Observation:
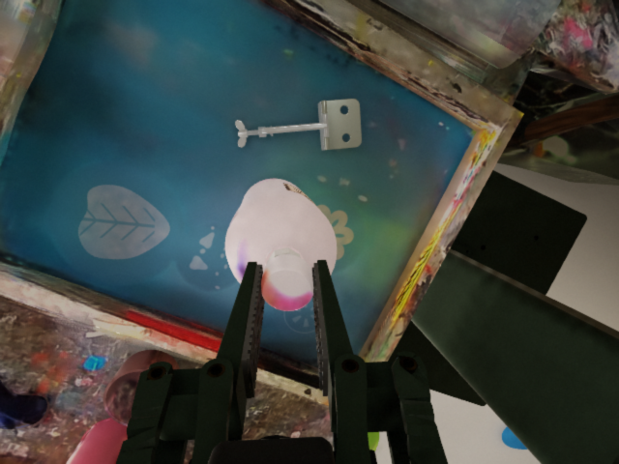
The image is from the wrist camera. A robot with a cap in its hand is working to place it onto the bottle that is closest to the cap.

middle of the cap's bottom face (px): (288, 276)
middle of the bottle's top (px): (286, 270)
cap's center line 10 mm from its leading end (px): (287, 285)
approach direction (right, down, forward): [-0.13, -0.20, 0.97]
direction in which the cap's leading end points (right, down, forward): [-0.04, -0.34, 0.94]
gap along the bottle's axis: 17.4 mm
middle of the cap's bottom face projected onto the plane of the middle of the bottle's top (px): (286, 267)
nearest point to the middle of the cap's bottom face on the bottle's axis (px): (288, 280)
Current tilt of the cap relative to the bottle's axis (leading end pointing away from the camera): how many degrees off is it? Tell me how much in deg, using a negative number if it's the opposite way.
-7.0
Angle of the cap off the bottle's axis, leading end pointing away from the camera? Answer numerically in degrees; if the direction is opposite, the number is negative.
-7.0
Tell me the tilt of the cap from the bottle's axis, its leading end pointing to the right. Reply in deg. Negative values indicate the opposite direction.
+6.8
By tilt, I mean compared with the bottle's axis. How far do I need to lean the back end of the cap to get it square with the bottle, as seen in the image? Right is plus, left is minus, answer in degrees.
6.8°
